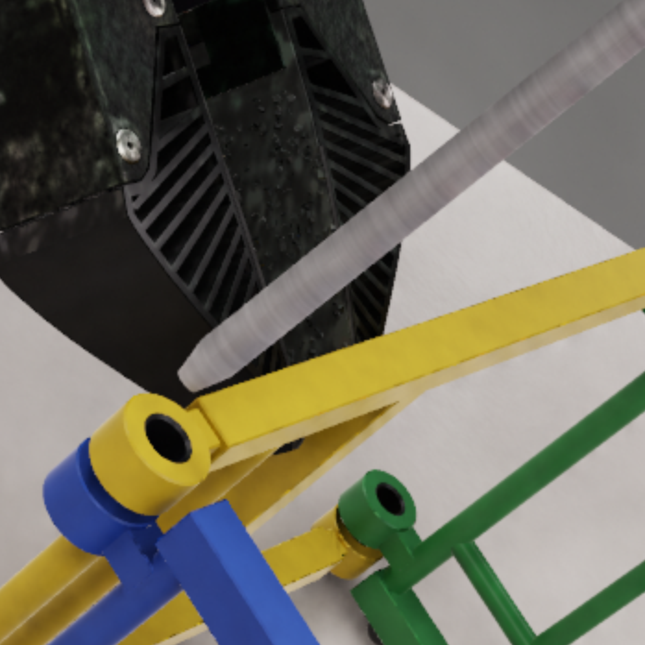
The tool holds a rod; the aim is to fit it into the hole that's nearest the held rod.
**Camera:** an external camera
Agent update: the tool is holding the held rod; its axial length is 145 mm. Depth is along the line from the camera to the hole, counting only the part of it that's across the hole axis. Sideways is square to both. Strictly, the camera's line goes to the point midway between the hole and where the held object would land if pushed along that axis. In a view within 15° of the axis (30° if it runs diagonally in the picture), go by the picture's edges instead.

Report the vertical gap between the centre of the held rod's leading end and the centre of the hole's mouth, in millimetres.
8 mm

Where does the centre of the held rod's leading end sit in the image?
(187, 381)

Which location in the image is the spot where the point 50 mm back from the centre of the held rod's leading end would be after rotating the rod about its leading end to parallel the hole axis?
(449, 147)

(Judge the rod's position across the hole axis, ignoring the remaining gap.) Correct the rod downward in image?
Yes

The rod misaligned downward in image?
No

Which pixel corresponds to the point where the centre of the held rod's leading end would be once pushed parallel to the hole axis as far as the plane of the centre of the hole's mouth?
(151, 413)

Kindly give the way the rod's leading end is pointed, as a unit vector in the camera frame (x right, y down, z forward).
[-0.74, 0.58, 0.35]

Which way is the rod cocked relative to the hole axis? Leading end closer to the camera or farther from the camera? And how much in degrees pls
closer, 16 deg

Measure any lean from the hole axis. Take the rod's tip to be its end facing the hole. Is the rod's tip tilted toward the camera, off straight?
Yes.

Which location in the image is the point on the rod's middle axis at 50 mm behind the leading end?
(493, 136)

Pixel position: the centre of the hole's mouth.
(168, 438)
